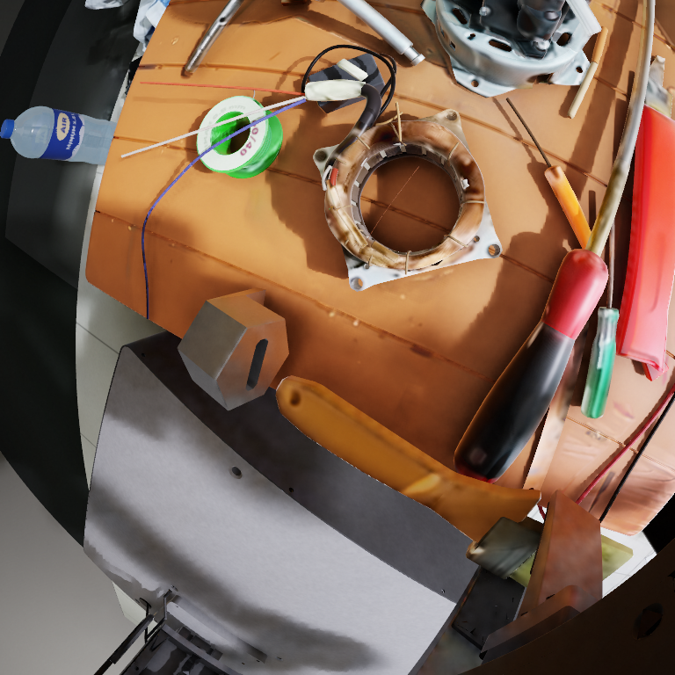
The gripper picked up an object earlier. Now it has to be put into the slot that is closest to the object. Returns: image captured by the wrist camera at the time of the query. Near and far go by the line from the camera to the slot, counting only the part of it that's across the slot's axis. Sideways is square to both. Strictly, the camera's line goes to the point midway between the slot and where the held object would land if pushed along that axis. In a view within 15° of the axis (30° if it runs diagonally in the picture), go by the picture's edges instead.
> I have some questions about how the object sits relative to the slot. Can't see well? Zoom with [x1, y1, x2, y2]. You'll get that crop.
[230, 250, 520, 540]
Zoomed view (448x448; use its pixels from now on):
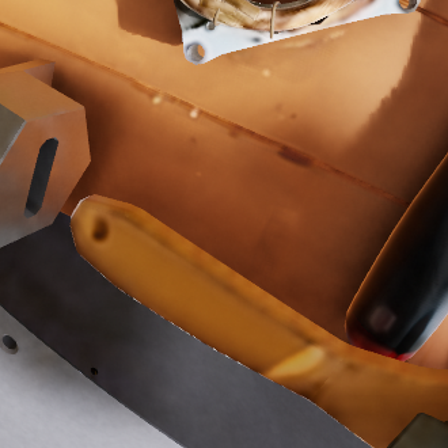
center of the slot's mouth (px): x=40, y=179
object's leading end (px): x=75, y=211
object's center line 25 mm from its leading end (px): x=140, y=257
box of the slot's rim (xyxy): [24, 137, 57, 217]
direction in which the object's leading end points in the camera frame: [-0.80, -0.47, 0.37]
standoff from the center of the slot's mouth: 8.7 mm
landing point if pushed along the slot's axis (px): x=54, y=197
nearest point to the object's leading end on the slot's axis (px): x=62, y=194
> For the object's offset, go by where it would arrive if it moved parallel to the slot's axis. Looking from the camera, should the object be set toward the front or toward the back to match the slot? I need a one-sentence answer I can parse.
It should be set toward the front.
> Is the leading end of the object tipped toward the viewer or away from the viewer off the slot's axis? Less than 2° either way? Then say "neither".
neither
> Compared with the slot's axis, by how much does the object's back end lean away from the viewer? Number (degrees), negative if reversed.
0
